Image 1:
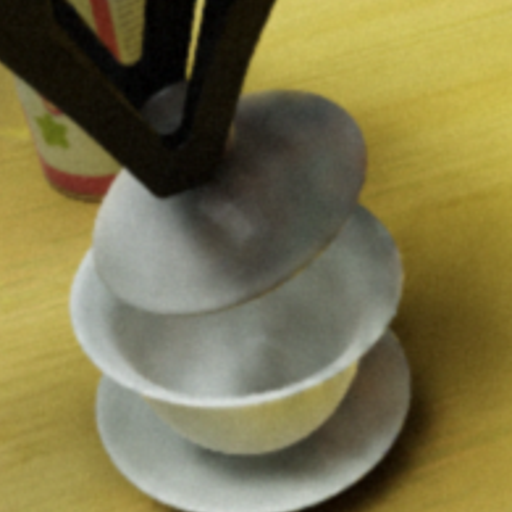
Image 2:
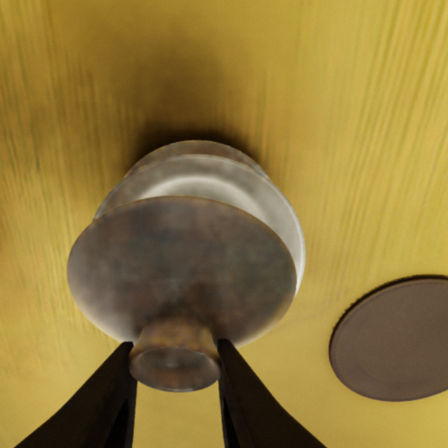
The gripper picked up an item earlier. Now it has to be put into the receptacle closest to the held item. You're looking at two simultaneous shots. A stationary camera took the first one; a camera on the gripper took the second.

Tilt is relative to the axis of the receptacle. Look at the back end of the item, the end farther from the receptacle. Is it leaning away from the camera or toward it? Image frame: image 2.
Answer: Away

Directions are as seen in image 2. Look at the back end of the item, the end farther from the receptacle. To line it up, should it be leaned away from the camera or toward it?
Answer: Toward it

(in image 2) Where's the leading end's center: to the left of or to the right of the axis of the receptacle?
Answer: Left

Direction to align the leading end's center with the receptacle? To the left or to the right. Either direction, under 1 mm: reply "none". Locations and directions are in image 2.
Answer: Right

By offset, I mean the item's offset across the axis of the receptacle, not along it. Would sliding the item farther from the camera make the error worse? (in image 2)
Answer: No

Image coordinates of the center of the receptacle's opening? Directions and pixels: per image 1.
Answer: (234, 277)

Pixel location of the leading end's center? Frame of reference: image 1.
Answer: (226, 198)

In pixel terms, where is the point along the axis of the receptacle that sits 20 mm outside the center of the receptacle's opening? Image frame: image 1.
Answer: (225, 218)

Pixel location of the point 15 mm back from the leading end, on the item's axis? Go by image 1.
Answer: (201, 156)

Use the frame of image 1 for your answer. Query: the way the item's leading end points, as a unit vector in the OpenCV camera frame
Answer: [0.38, 0.60, 0.70]

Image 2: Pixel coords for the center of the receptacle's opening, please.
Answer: (194, 267)

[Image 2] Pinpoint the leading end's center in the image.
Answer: (179, 290)

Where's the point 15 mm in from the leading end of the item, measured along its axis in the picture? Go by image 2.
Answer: (177, 328)

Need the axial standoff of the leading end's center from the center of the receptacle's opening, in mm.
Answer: 22.3

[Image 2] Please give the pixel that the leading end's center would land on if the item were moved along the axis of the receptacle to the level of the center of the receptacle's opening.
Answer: (183, 262)

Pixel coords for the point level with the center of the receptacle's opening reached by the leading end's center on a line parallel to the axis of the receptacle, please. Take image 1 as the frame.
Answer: (236, 265)

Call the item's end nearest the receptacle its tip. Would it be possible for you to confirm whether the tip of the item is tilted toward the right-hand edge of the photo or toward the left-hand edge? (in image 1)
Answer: It is tilted toward the right-hand edge.

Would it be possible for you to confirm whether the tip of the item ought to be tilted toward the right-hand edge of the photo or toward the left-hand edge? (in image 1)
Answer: It ought to be tilted toward the left-hand edge.
